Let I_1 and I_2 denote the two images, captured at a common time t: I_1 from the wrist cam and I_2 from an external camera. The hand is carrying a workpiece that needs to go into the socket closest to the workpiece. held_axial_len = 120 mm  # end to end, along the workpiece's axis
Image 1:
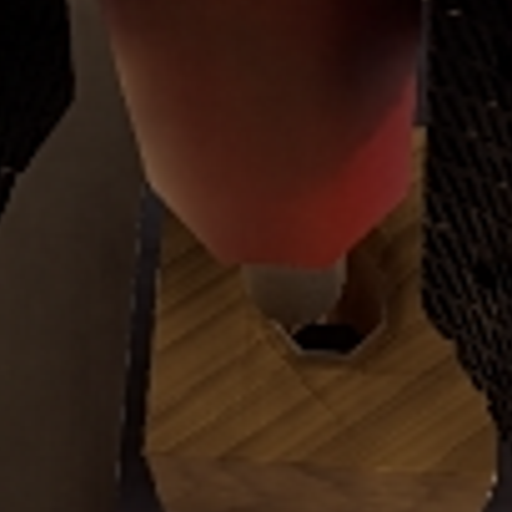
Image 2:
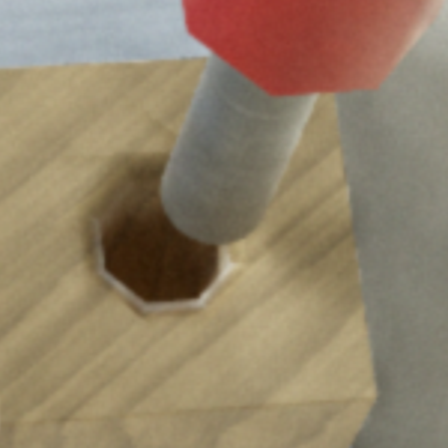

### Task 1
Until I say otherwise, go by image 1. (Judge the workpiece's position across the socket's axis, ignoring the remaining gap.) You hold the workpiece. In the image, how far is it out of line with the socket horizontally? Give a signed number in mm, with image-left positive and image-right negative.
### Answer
+2.9 mm
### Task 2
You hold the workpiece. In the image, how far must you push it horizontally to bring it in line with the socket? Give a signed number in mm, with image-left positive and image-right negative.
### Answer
-2.9 mm
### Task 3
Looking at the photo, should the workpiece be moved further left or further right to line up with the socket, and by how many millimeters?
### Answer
Further right, 2.9 mm
